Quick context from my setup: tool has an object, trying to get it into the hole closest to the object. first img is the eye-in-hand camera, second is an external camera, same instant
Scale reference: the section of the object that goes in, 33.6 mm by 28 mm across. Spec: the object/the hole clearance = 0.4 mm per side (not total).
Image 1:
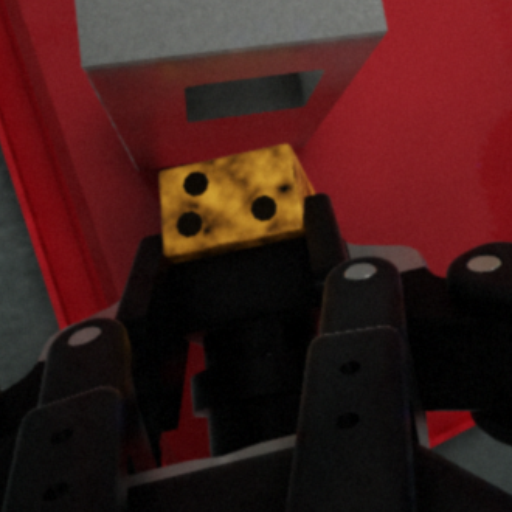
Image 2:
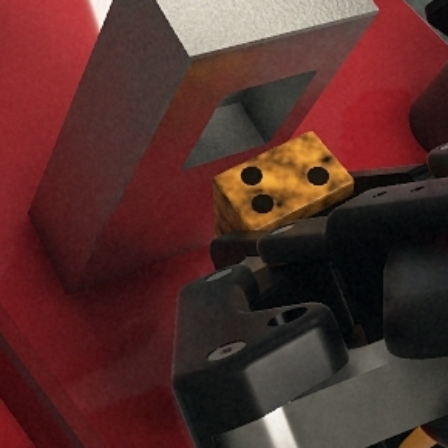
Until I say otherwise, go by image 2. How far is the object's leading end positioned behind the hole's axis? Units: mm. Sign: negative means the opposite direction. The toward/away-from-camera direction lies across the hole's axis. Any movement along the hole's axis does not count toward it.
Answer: +1.9

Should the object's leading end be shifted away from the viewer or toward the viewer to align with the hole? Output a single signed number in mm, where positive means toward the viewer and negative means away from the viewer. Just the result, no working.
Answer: +1.9

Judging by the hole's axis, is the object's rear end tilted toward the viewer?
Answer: yes

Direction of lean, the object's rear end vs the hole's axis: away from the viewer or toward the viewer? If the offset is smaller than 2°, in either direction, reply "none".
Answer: toward

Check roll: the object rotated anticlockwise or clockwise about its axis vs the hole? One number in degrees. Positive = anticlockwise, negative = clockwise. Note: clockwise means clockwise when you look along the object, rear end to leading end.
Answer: +15

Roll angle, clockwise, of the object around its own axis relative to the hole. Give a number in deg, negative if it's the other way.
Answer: -15

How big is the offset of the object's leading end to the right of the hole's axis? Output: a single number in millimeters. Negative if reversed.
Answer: -6.5

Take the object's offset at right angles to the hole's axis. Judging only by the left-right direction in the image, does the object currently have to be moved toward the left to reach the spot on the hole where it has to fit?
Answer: No
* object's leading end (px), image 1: (242, 181)
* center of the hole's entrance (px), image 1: (251, 97)
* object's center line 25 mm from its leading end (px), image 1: (256, 294)
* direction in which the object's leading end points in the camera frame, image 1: [-0.17, -0.87, 0.47]
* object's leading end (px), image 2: (261, 193)
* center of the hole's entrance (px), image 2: (248, 120)
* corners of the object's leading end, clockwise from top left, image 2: (210, 176), (311, 127), (306, 208), (214, 255)
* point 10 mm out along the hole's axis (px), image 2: (267, 153)
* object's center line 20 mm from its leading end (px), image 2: (306, 252)
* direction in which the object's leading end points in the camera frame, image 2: [-0.50, -0.63, 0.59]
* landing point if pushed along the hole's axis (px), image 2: (227, 136)
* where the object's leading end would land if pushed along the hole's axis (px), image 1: (231, 105)
